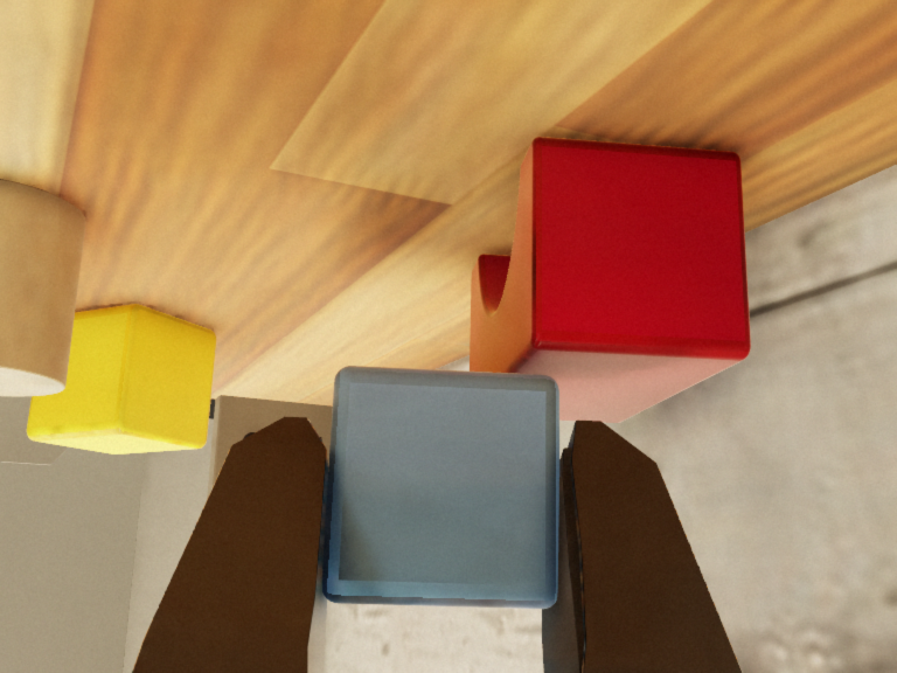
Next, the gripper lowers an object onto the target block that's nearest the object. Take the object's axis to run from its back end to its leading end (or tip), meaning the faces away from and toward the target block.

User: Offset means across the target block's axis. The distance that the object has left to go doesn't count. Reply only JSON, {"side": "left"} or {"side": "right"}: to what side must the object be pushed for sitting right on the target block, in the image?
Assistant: {"side": "right"}
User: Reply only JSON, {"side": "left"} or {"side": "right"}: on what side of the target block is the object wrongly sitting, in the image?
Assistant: {"side": "left"}
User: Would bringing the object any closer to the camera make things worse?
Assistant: Yes
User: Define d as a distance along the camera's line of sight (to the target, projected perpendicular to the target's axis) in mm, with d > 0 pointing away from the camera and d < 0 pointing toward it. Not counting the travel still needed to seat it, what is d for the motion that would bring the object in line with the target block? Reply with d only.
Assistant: 5.6
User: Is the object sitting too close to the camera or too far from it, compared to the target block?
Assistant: Too close
